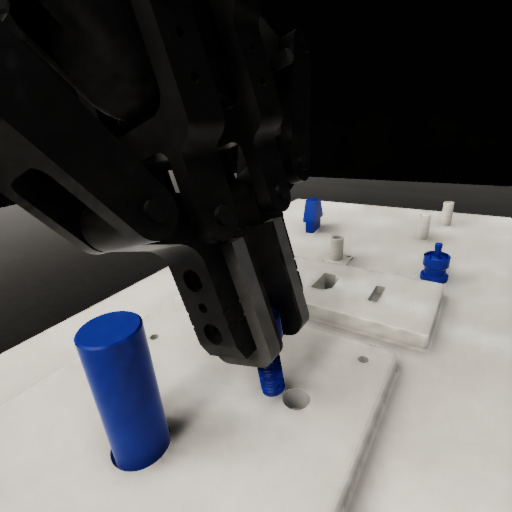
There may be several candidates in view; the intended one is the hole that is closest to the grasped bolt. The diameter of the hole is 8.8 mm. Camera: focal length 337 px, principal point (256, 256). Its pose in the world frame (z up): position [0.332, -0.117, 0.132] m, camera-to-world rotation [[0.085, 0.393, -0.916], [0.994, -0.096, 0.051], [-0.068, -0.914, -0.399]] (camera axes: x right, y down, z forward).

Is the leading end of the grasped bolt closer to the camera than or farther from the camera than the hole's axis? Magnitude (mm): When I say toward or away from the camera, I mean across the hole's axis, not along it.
Farther, 4 mm
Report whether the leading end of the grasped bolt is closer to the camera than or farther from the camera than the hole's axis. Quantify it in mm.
Farther, 4 mm
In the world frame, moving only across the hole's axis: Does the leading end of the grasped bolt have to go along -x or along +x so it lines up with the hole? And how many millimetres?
+x, 5 mm
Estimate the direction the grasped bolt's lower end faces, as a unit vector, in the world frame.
[0.08, 0.10, -0.99]
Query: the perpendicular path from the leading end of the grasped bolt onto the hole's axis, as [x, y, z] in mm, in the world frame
[4.8, 6.9, 0.0]
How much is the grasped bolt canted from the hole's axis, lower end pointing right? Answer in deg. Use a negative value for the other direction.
6
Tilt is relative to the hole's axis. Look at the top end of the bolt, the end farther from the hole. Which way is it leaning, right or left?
Left
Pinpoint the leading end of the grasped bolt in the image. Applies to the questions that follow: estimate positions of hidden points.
(273, 388)
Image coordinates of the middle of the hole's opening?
(296, 398)
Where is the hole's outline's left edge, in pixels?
(282, 398)
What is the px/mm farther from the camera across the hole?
2.4
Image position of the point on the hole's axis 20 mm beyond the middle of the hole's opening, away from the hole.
(295, 349)
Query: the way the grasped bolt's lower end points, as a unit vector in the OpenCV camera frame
[0.17, 0.93, 0.33]
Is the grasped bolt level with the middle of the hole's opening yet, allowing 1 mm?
Yes
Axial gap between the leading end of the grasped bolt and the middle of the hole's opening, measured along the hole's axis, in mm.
1 mm
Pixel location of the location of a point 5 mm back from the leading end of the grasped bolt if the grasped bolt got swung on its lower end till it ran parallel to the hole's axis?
(272, 376)
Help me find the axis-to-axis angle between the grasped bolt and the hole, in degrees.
7°
